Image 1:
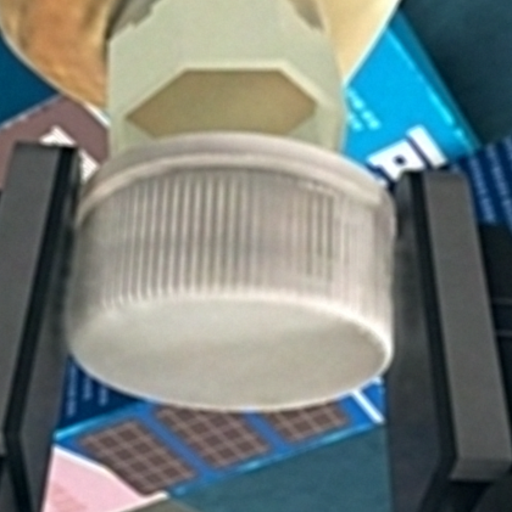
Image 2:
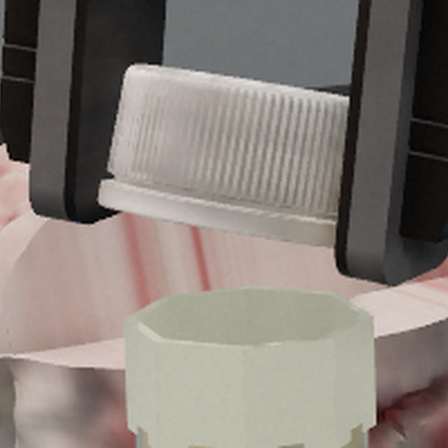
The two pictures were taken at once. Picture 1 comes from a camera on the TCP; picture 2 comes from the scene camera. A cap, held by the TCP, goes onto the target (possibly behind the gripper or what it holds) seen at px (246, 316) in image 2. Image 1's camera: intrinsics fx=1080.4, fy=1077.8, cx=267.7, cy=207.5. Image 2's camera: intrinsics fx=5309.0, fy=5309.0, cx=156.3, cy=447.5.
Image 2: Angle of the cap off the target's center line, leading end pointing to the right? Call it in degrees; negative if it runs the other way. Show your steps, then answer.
Leading end at (242,227)
10 mm back along its center line: (256,148)
If it were straight, that would be at (239,149)
The difference has a component of 16.1 px to the right
At about 8.02 px/mm, that's 16.1 / 8.02 = 2.0 mm
Its back end leans asin(2.0 / 10) = 12° that way, so its leading end points to the left
Answer: -12
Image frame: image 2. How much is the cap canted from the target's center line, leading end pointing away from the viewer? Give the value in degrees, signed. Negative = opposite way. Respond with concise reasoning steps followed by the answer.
If it were straight, the cap would be seen about 76° from end-on
It's seen about 87° from end-on
Its back end leans 87 - 76 = 11° away from the viewer, so its leading end points toward the viewer
Answer: -11
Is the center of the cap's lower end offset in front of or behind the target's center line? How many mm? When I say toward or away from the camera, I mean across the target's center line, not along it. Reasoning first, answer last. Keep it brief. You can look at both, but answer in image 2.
Image 2: leading end at (242,227), target at (246,316)
Image 1: leading end at (235,217), target at (229,151)
Let g be the gap along the axis, d the offset away from image 2's camera, and s the offset to the right in image 2
s ≈ -0.1 mm
In image 2 it looks 11.0 mm out along the axis: 0.97 g + 0.26 d = 11.0
In image 1 it looks 7.7 mm out along the axis: 0.69 g + 0.69 d + 0.23 s = 7.7
Solving: g = 11.4 mm, d = -0.2 mm
Answer: In front, 0.2 mm
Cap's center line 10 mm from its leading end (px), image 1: (232,295)
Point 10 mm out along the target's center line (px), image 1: (235,209)
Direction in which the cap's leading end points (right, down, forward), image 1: [0.02, -0.87, 0.49]
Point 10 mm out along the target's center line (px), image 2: (244,238)
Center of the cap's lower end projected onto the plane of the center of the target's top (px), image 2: (246,316)
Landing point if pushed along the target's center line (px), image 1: (228,149)
